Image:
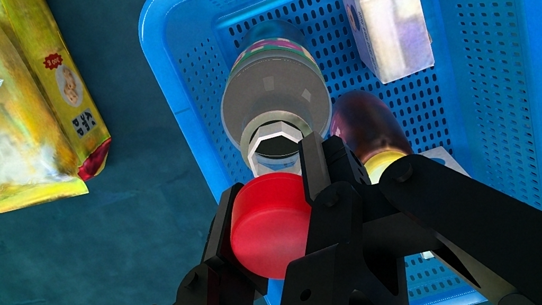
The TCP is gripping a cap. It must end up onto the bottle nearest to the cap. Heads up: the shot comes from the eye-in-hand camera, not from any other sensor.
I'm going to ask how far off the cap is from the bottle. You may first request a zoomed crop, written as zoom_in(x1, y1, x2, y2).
zoom_in(180, 60, 400, 280)
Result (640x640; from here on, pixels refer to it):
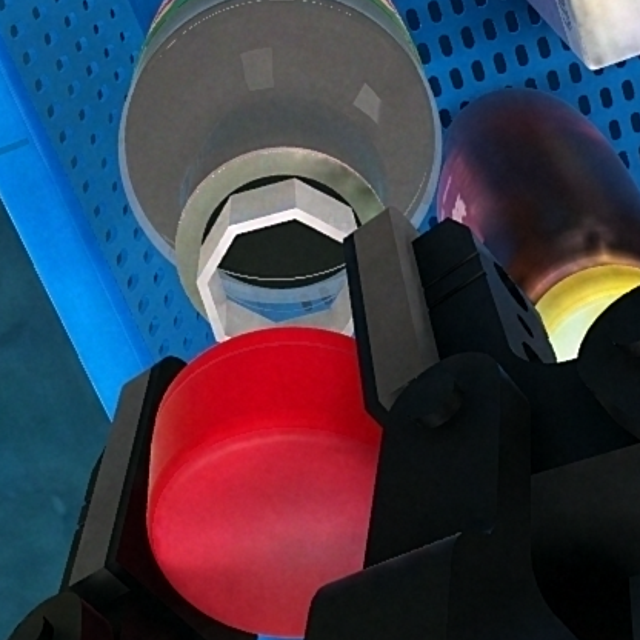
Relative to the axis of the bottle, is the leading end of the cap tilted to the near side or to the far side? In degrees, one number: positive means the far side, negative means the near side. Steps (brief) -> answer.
If it were straight, the cap would be seen about 32° from end-on
It's seen about 39° from end-on
Its back end leans 39 - 32 = 7° to the far side, so its leading end points to the near side
Final answer: -7
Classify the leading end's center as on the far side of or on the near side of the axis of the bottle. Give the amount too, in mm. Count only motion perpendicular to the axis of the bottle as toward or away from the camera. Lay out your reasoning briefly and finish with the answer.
Leading end at (294, 442), bottle at (285, 291)
Gap along the axis ≈ 42.4 mm
Pushed straight on, it lands at (287, 281)
Its miss has a component of 9.9 px to the near side
Scale that way ≈ 6.4 px/mm
Offset = 9.9 / 6.4 = 1.5 mm
Final answer: 1.5 mm to the near side
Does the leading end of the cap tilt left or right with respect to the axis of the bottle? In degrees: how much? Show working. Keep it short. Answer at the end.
Leading end at (294, 442)
10 mm back along its center line: (292, 503)
If it were straight, that would be at (296, 494)
The difference has a component of 3.7 px left
At about 9.76 px/mm, that's 3.7 / 9.76 = 0.4 mm
Its back end leans asin(0.4 / 10) = 2° that way, so its leading end points right
Final answer: 2 degrees right
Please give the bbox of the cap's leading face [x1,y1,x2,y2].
[154, 325, 433, 546]
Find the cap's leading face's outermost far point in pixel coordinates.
(298, 546)
